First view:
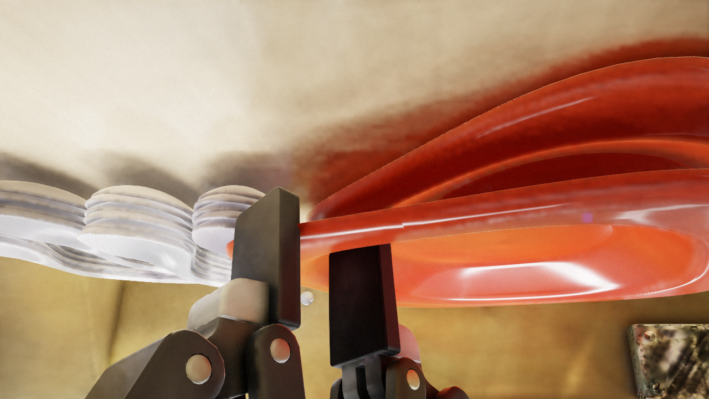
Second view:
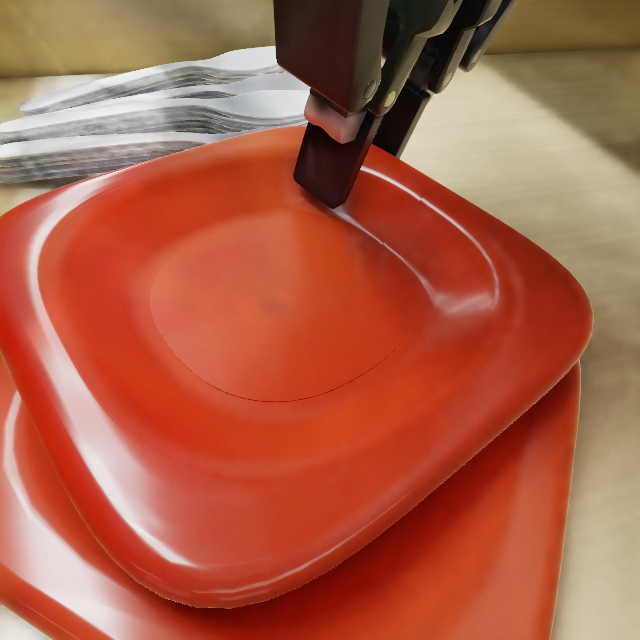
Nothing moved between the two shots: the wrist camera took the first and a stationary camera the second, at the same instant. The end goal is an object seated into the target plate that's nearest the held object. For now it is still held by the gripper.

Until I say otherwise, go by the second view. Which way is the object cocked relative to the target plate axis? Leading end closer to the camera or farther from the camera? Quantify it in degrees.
0.1° closer
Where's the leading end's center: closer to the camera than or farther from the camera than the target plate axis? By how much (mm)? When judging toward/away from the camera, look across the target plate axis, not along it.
25.7 mm farther
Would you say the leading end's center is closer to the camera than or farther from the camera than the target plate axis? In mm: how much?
25.7 mm farther
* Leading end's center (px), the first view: (490, 236)
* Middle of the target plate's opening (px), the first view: (561, 227)
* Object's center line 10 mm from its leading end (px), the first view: (492, 263)
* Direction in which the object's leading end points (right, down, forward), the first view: [0.02, -0.94, 0.33]
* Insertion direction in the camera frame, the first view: [0.02, -0.94, 0.33]
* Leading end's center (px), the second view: (283, 295)
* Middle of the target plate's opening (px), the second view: (292, 366)
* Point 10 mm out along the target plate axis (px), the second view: (293, 344)
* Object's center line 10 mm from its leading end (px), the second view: (283, 271)
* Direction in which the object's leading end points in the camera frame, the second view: [-0.06, 0.69, 0.72]
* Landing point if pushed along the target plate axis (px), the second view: (282, 303)
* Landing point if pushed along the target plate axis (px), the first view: (489, 226)
